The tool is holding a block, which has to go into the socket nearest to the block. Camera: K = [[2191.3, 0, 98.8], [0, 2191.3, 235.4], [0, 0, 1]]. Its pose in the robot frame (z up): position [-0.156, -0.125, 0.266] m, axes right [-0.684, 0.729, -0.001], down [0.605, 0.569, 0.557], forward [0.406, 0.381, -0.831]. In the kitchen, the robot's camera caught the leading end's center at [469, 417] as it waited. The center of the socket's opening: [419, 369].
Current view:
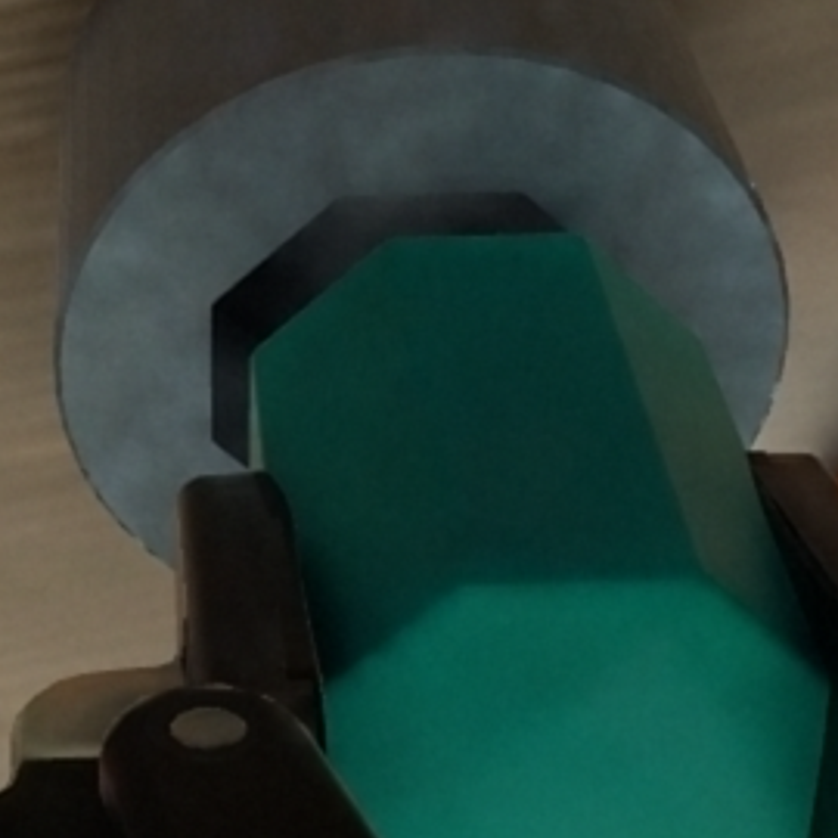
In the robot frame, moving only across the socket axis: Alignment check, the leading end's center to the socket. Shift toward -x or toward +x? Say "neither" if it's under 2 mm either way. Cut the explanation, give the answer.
+x
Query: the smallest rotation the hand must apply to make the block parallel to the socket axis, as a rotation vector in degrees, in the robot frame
[0, 1, 0]
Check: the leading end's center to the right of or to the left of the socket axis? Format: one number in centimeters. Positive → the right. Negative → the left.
0.33
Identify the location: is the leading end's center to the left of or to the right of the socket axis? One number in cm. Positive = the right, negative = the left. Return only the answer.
0.33
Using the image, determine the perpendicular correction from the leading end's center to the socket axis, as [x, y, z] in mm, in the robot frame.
[5.4, 2.2, 0.0]
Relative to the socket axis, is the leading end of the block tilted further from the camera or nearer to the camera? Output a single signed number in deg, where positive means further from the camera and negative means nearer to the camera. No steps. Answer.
1
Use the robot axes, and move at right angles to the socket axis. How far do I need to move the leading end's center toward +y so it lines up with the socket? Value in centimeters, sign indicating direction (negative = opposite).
0.22
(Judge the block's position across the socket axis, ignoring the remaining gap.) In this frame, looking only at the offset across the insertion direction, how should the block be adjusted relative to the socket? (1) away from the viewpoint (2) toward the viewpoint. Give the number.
1
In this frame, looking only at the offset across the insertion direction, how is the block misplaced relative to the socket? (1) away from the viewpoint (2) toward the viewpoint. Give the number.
2
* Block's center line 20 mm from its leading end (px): [509, 579]
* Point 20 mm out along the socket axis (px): [449, 517]
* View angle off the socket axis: 38°
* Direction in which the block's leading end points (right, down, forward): [-0.01, -0.54, 0.84]
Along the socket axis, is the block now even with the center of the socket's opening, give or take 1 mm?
No
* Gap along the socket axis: 1.37 cm
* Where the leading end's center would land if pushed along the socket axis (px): [448, 320]
